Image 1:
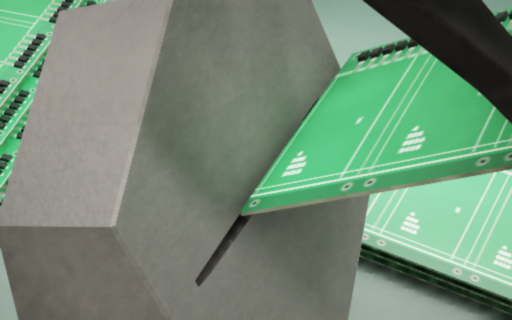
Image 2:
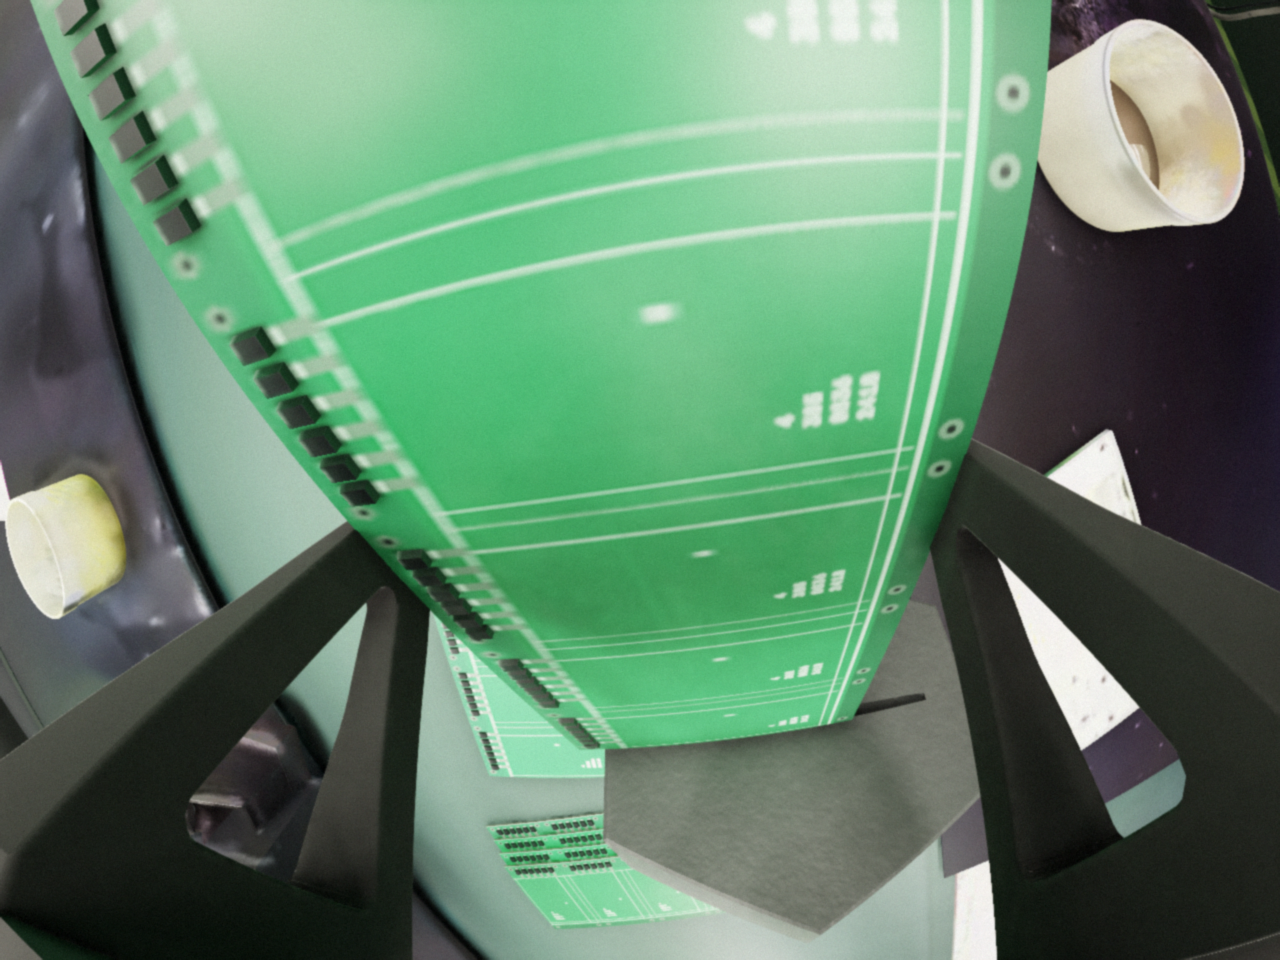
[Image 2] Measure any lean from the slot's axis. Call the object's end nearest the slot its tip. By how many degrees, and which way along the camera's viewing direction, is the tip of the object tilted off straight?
9° away from the camera

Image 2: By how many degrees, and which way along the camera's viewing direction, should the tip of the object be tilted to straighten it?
9° toward the camera

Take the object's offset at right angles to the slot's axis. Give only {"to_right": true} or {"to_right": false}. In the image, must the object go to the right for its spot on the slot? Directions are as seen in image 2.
{"to_right": true}

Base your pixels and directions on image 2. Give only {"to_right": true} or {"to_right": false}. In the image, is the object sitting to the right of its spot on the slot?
{"to_right": false}

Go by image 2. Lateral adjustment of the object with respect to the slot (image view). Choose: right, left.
Right

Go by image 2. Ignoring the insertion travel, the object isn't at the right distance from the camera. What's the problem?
It's too close to the camera.

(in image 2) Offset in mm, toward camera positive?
5.3 mm

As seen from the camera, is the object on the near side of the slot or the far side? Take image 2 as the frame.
near
